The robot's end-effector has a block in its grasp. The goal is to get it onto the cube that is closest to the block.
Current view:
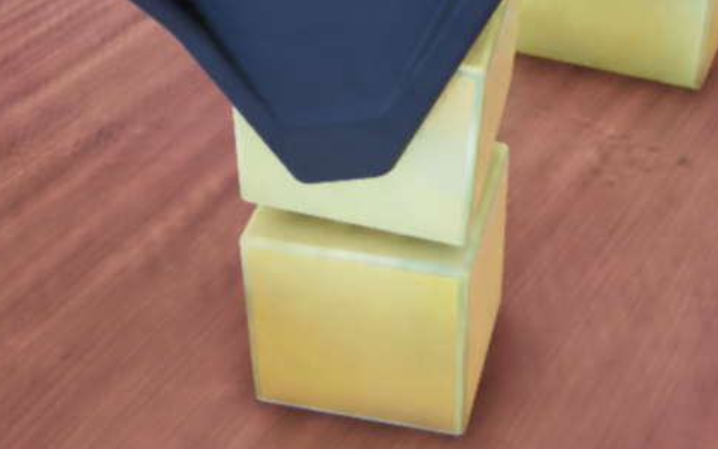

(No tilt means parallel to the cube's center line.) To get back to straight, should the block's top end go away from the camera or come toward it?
Away

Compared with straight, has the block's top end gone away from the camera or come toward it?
Toward

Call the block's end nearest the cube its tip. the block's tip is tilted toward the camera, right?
no

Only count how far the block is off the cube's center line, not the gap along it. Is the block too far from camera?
Yes

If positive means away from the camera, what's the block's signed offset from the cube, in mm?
+2.6 mm

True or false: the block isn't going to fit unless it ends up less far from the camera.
True

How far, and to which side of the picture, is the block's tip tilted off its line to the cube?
2.2° to the left

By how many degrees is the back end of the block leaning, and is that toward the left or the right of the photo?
2.2°, toward the right.

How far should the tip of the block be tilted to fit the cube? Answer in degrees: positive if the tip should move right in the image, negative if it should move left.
+2.2°
